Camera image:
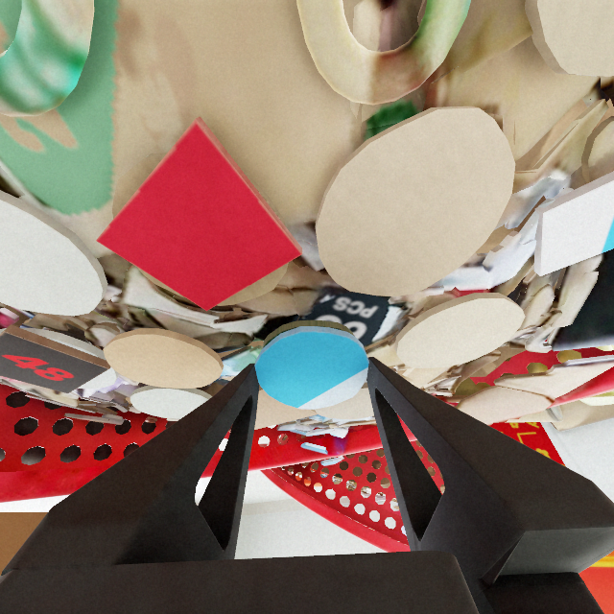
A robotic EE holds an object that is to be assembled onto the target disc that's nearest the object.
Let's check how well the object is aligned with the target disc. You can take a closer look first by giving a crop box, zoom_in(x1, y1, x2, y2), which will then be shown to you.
zoom_in(200, 240, 390, 430)
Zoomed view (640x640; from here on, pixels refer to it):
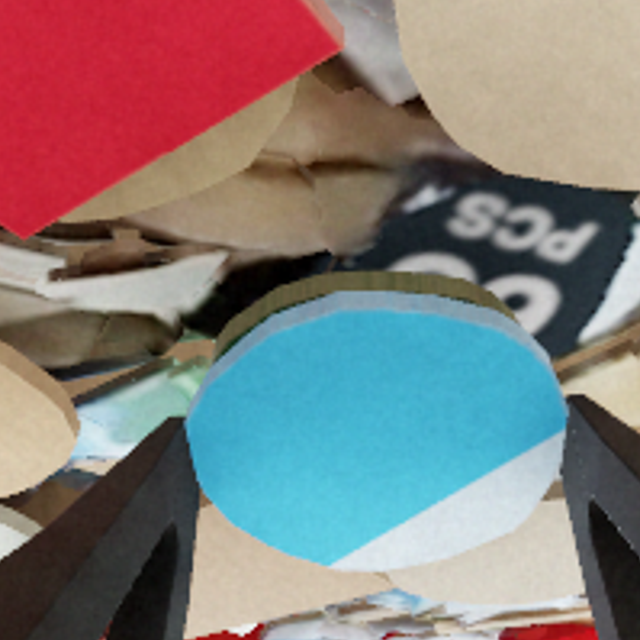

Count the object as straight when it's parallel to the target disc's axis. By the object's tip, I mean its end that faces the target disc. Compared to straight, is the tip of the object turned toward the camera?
No

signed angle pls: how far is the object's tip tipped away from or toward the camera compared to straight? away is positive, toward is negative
+15°

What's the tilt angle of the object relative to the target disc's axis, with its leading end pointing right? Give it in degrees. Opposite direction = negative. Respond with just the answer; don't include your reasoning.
0
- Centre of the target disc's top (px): (374, 391)
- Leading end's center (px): (377, 435)
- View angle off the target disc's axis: 59 deg
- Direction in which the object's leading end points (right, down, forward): [-0.03, -0.52, 0.85]
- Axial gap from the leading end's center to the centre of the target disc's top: 8.1 mm
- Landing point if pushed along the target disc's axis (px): (374, 389)
